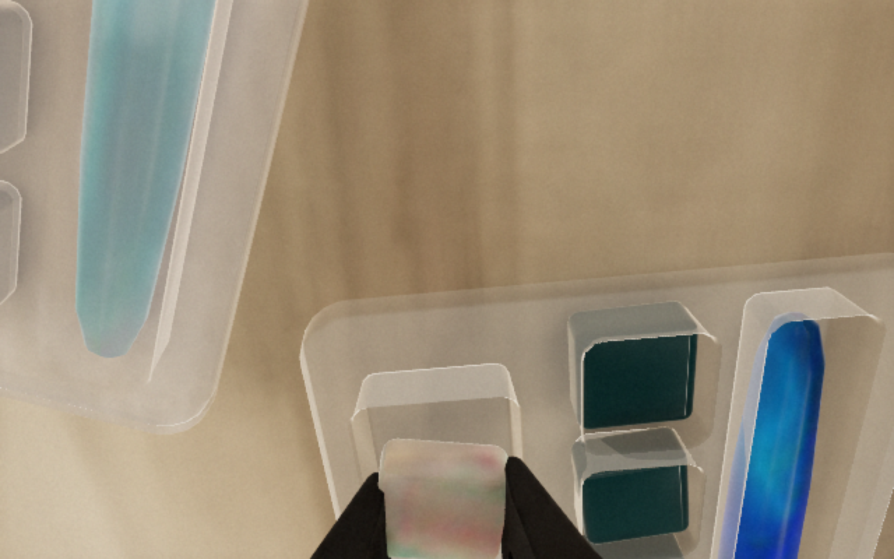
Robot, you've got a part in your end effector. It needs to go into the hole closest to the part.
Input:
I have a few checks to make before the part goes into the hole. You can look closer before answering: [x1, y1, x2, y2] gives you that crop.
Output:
[290, 239, 610, 559]
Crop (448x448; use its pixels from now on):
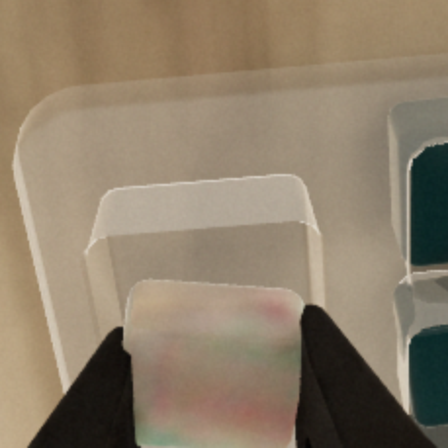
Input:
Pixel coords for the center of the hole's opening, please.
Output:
(211, 317)
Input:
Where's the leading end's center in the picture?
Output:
(210, 336)
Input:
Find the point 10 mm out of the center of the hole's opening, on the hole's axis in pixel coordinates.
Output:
(211, 377)
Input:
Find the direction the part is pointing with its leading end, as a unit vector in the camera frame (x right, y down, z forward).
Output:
[-0.01, -0.42, 0.91]
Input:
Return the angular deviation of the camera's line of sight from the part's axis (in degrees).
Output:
42.0
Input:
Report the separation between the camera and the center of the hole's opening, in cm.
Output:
12.0 cm
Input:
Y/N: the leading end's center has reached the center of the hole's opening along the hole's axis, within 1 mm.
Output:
no
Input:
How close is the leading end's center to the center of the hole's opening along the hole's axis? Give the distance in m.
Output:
0.003 m
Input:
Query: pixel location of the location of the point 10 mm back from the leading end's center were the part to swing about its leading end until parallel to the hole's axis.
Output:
(211, 400)
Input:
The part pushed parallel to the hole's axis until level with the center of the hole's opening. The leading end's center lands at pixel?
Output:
(210, 319)
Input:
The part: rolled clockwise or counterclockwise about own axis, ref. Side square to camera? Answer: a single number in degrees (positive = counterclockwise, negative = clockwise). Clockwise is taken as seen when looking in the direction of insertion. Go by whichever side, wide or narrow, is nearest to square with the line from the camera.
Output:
-5.6
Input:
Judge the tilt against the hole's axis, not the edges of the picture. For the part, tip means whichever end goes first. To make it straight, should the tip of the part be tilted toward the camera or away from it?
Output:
The tip should be tilted 2.0° toward the camera.
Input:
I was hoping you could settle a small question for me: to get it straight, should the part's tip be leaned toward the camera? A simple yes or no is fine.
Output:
Yes
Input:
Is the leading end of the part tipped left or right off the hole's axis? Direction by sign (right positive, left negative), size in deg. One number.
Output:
0.4
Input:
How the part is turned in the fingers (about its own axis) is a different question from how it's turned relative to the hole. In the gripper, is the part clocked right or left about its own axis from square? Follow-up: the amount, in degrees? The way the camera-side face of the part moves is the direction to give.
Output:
6.1° right
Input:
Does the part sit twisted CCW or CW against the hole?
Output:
It sits twisted 10.5° CW.
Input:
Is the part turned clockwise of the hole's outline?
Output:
Yes.
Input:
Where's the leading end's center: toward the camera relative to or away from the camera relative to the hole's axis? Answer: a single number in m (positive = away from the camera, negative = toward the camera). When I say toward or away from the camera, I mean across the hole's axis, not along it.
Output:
0.000
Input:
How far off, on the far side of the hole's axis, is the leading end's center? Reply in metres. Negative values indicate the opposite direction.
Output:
0.000
